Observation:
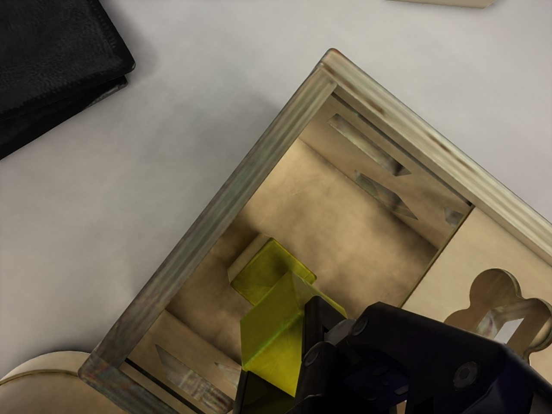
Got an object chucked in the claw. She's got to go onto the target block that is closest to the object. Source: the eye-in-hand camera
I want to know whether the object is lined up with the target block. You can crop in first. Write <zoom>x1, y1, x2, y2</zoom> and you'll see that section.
<zoom>200, 190, 400, 390</zoom>
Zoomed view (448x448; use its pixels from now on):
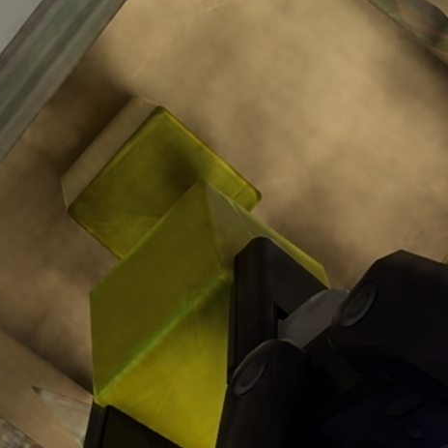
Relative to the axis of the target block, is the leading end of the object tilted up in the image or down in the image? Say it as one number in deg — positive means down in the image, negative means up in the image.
-25
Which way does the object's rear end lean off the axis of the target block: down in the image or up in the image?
down
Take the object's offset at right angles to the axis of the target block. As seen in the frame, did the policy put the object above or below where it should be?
Below
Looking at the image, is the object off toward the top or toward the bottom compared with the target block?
It's off toward the bottom of the image.
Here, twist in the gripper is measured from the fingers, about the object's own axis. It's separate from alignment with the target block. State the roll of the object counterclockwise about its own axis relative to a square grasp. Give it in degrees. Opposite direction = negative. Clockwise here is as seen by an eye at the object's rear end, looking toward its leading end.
1
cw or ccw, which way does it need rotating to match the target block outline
cw
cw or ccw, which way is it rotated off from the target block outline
ccw
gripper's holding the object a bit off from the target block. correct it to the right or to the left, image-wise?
to the left
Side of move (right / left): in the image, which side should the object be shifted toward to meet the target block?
Left
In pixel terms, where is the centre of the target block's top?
(166, 204)
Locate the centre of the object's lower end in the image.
(206, 278)
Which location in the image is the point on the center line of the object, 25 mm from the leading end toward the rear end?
(224, 374)
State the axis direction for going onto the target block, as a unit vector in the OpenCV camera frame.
[-0.10, 0.00, 0.99]
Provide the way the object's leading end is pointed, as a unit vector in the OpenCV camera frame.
[-0.09, -0.42, 0.90]
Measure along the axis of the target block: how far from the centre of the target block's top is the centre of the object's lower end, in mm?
Hard to tell when looking along the axis: roughly 27 to 54 mm. A side view would settle it.
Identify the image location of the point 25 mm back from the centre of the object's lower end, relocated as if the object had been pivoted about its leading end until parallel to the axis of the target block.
(227, 309)
